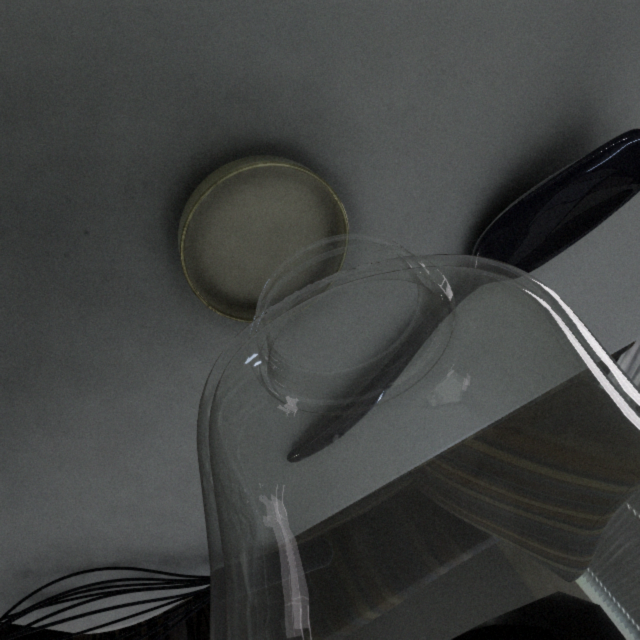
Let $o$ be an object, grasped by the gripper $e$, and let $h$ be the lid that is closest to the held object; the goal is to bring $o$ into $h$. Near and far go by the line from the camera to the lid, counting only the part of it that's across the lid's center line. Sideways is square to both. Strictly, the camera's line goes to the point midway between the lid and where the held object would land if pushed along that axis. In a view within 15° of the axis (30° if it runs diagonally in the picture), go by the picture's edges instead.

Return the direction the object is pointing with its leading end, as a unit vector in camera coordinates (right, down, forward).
[-0.20, -0.61, 0.77]
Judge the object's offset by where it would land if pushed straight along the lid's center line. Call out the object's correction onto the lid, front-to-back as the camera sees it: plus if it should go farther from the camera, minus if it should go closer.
-14.2 mm
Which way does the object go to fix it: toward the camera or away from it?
Toward the camera, 14.2 mm.
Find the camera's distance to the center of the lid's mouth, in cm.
14.1 cm
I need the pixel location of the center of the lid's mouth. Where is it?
(271, 253)
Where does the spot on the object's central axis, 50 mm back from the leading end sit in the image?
(397, 441)
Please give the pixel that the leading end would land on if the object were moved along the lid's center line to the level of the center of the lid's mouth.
(306, 266)
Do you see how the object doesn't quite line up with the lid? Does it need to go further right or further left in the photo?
It needs to go further left.
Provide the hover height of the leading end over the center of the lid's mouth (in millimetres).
34.8 mm
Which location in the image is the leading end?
(342, 313)
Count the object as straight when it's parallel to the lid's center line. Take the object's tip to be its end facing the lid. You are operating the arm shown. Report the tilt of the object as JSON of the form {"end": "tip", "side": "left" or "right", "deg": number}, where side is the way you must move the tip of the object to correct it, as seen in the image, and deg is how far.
{"end": "tip", "side": "left", "deg": 10}
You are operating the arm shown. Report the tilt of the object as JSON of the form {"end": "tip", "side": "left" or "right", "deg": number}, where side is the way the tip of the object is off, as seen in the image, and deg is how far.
{"end": "tip", "side": "right", "deg": 10}
